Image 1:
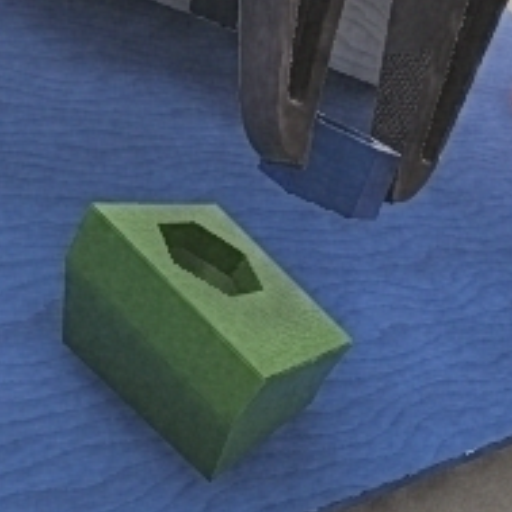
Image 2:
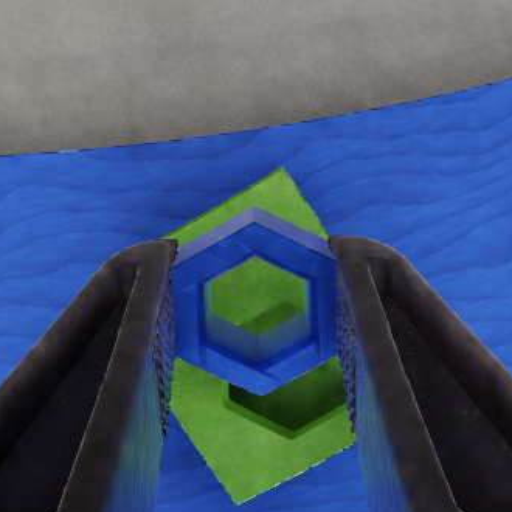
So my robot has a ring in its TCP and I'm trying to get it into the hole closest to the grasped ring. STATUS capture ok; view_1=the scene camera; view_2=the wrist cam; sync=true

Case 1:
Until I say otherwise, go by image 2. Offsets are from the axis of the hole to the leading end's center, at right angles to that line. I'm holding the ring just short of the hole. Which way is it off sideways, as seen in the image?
Left.

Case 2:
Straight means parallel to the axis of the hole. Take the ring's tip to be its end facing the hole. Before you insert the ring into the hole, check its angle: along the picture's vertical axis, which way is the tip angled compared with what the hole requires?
Up

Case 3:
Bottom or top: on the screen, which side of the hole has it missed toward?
top

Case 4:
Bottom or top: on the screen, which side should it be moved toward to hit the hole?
bottom

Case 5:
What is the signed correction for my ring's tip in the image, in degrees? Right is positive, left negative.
6°

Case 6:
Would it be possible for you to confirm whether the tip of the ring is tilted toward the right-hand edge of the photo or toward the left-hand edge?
It is tilted toward the left-hand edge.
